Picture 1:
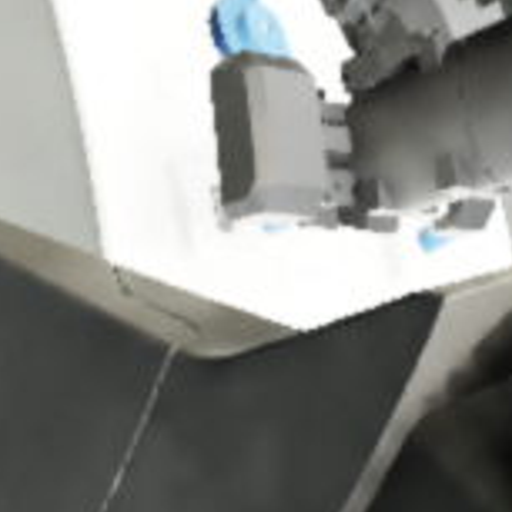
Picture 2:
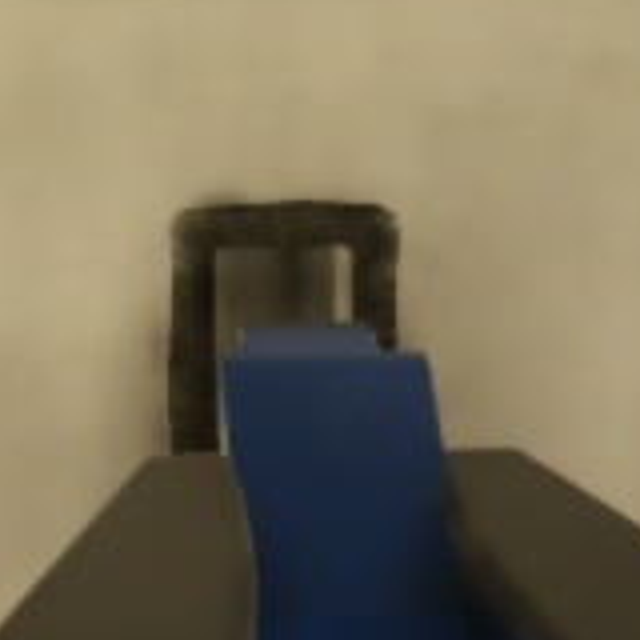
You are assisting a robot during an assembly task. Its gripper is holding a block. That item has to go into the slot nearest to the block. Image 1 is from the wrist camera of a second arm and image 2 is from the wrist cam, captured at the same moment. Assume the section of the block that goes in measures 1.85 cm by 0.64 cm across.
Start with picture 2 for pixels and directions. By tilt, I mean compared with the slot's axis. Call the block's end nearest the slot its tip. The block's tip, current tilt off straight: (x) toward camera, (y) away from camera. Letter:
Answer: x
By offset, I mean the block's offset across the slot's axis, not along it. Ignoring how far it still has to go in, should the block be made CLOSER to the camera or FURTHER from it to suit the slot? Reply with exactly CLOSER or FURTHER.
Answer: CLOSER
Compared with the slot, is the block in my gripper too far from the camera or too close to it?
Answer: It's too far from the camera.
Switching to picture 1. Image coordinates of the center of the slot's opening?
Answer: [222, 209]
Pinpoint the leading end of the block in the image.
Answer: [232, 206]
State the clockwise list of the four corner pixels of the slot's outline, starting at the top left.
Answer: [213, 190], [223, 191], [230, 228], [220, 227]
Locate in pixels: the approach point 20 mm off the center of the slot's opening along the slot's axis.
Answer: [246, 192]
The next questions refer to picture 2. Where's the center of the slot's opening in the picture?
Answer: [284, 427]
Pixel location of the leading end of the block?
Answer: [305, 502]
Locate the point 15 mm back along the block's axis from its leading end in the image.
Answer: [332, 620]
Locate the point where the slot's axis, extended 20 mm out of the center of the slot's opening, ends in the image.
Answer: [317, 540]
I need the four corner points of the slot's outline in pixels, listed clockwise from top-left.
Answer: [212, 246], [355, 244], [356, 607], [215, 608]
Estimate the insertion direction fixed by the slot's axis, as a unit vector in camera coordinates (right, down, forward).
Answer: [-0.01, -0.06, 1.00]
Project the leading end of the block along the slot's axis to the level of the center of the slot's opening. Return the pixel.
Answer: [293, 461]
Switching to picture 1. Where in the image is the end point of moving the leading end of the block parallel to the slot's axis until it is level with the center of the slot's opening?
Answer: [223, 212]
